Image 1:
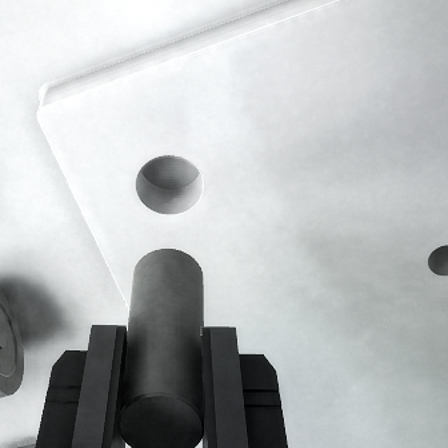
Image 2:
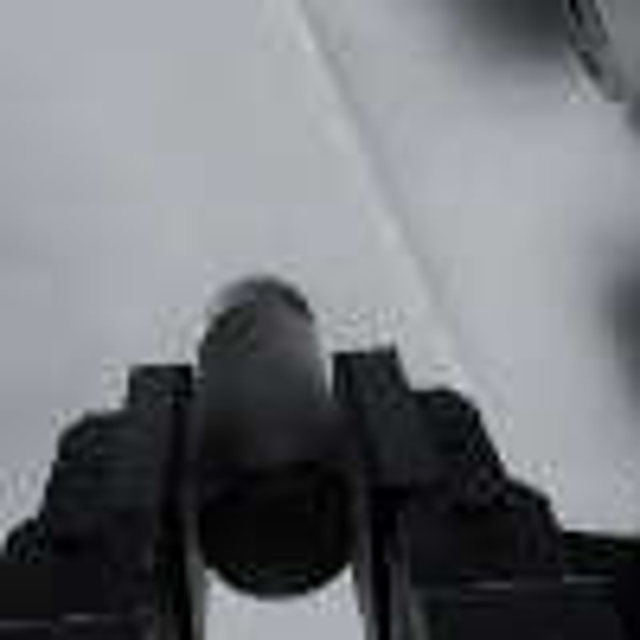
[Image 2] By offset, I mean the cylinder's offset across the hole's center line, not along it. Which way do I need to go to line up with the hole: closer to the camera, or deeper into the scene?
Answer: Deeper into the scene.
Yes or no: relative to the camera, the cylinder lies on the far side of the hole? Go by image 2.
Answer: No
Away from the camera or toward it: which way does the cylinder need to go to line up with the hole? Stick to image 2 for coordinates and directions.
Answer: away
